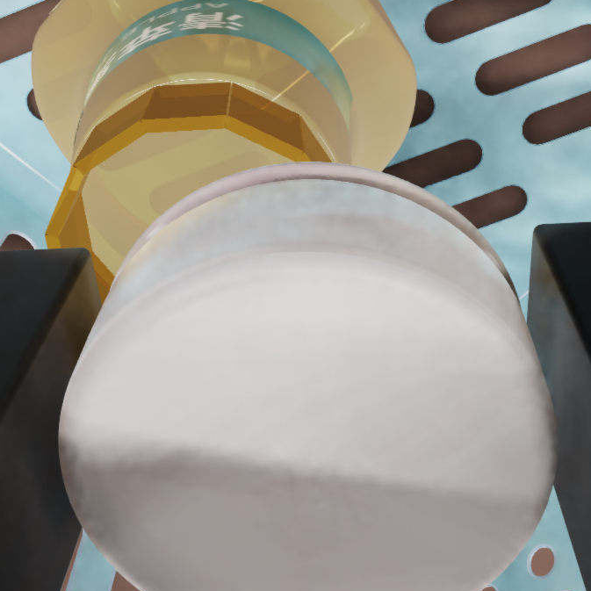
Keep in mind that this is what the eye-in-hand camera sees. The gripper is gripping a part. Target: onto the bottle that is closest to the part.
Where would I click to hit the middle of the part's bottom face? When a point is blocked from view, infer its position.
[314, 358]

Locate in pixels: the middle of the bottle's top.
[201, 260]

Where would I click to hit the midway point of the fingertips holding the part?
[318, 299]

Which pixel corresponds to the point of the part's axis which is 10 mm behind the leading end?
[311, 424]

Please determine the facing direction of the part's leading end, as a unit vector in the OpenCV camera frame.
[0.00, -0.46, 0.89]

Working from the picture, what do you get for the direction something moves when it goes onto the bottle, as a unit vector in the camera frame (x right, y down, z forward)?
[-0.08, -0.47, 0.88]

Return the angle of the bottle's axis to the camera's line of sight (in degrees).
27 degrees

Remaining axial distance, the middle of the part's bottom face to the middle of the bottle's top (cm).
1.72 cm

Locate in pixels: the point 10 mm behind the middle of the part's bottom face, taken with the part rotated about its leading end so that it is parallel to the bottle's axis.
[320, 424]

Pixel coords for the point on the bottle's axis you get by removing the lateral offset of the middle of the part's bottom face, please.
[188, 344]

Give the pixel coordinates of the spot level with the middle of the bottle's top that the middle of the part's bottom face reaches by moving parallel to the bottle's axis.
[307, 273]

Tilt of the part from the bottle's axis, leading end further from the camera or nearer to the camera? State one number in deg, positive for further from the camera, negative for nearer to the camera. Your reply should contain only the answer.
0

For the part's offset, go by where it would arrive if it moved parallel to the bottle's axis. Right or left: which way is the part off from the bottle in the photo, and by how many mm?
Right, 11.6 mm

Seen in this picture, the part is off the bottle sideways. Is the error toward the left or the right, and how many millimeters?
Toward the right, 11.6 mm

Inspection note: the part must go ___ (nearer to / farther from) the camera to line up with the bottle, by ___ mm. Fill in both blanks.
Nearer to, 1.2 mm

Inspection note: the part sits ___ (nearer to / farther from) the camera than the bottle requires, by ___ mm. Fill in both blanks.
Farther from, 1.2 mm
